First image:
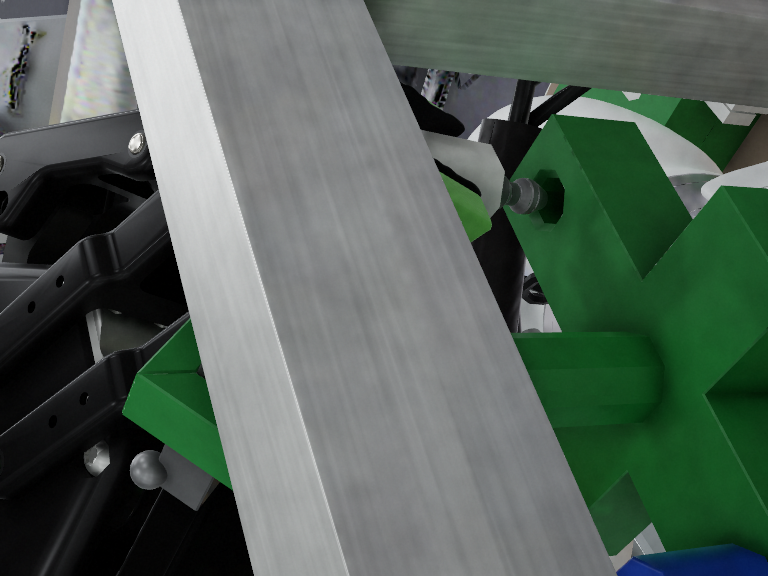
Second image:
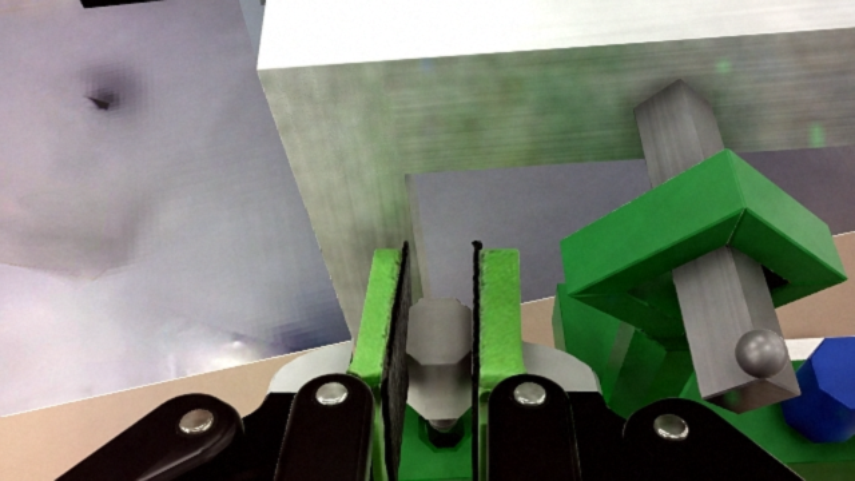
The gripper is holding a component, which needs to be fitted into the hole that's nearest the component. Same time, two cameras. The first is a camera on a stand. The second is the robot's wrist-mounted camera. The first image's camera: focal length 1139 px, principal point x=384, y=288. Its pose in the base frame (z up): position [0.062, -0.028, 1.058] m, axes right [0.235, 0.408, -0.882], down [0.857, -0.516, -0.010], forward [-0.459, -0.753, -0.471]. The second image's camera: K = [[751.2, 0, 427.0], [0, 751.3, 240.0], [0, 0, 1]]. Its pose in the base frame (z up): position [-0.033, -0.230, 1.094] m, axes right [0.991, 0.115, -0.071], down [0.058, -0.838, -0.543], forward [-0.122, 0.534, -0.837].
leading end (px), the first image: x=541, y=199
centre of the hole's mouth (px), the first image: x=545, y=200
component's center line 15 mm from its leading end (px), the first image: x=484, y=189
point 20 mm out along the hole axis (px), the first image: x=458, y=195
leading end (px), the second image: x=443, y=425
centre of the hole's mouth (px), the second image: x=444, y=426
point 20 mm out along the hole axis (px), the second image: x=439, y=394
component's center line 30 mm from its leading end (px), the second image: x=439, y=352
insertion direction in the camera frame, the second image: [0.07, 0.54, 0.84]
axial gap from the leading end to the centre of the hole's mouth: 0.8 mm
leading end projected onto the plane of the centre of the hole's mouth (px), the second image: x=443, y=426
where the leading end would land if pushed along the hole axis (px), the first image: x=545, y=199
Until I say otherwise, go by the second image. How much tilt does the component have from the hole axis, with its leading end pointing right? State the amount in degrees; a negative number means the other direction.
-3
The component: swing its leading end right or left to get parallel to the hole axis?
right
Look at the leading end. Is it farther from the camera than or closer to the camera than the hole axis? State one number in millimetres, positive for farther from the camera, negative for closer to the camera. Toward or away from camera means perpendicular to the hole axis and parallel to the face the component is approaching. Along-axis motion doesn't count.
0.1
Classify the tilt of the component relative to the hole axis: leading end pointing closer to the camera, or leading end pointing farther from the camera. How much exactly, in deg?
closer, 9°
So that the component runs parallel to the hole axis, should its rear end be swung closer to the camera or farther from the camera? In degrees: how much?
closer, 9°
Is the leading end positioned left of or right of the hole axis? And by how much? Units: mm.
left, 0.1 mm
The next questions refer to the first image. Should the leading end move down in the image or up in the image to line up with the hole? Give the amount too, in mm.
down, 0.1 mm
